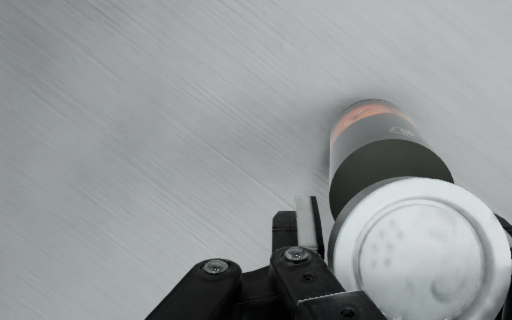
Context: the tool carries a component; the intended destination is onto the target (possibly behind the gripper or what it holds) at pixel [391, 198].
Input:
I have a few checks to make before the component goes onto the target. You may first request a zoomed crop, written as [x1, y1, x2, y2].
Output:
[242, 30, 512, 300]
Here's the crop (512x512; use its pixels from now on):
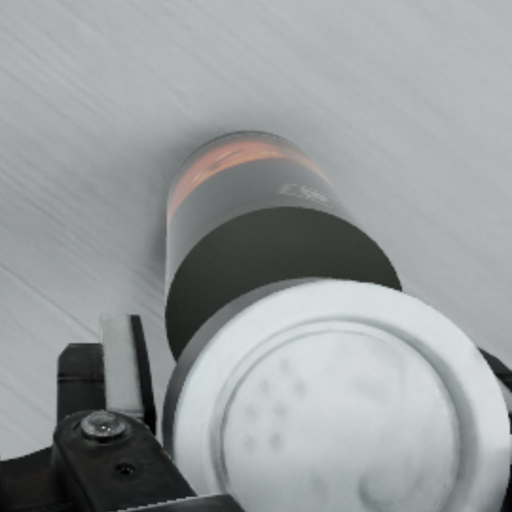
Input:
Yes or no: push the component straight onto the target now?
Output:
No. Swing the component's tail end 11° to the left and 13° further from the camera, pivoting on its leading end. Then push it straight on.
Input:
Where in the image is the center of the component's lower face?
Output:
[313, 428]
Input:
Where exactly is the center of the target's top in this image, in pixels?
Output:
[283, 320]
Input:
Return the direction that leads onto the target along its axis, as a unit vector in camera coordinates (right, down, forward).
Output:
[0.15, -0.28, 0.95]
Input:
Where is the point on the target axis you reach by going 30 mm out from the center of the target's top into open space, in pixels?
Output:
[305, 393]
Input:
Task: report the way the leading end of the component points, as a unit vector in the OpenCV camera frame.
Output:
[0.03, -0.01, 1.00]
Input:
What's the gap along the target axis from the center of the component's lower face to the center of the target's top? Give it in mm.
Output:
40 mm
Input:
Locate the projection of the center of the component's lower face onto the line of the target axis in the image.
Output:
[314, 425]
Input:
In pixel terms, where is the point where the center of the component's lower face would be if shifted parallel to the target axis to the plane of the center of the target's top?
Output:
[282, 323]
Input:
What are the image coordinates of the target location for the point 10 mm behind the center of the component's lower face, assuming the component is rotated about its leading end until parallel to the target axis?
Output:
[324, 465]
